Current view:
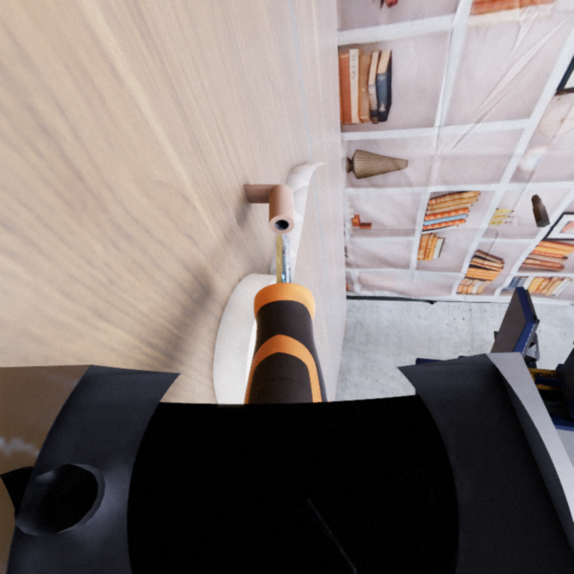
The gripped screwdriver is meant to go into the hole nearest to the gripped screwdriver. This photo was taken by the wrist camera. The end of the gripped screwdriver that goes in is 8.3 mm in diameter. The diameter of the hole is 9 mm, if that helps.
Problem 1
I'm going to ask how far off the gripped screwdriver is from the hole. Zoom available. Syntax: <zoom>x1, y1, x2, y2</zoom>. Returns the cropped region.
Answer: <zoom>240, 200, 340, 300</zoom>
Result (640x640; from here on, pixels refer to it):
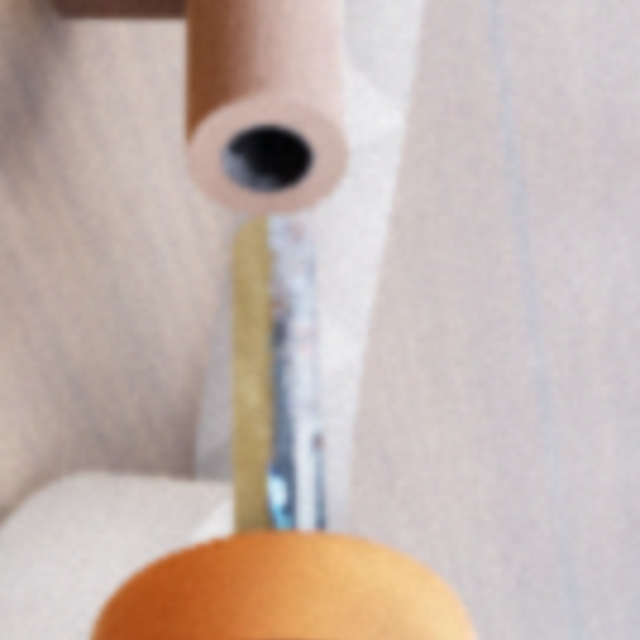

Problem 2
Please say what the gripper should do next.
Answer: Tilt the gripped screwdriver's rear end 5.5° away from the camera, pivoting on its leading end. Move the gripped screwdriver 0.6 mm towards the camera. Then slide it straight in.
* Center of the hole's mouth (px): (267, 159)
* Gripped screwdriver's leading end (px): (273, 246)
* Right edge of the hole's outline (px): (311, 158)
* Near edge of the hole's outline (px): (266, 126)
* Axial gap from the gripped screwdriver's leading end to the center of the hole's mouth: 11.5 mm
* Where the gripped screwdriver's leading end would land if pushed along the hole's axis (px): (270, 163)
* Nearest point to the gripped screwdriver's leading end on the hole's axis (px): (269, 242)
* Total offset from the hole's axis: 0.6 mm
